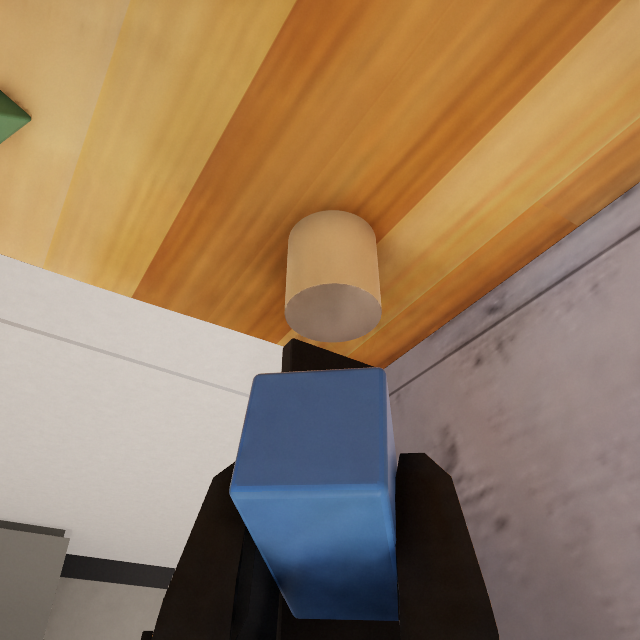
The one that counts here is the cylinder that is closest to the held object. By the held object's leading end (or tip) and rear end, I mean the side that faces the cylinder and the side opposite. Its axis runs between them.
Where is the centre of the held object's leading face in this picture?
[337, 450]

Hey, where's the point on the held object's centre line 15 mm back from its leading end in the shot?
[334, 506]

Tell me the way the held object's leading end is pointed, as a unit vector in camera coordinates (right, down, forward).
[0.08, -0.66, 0.74]

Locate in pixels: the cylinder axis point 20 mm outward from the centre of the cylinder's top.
[334, 374]

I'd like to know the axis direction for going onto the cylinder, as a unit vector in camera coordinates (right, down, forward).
[0.00, -0.80, 0.60]

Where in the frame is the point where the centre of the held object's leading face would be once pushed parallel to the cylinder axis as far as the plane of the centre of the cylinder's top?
[335, 315]

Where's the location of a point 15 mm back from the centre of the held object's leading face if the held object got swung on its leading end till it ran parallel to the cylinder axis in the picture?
[338, 511]

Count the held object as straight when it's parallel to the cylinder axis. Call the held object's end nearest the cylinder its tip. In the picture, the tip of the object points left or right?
right

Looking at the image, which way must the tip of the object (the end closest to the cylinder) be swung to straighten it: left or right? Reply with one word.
left

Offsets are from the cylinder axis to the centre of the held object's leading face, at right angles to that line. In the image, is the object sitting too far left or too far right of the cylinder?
Right

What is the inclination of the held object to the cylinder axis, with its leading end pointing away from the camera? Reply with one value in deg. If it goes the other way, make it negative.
11

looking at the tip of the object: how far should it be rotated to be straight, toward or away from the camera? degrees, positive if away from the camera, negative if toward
-11°
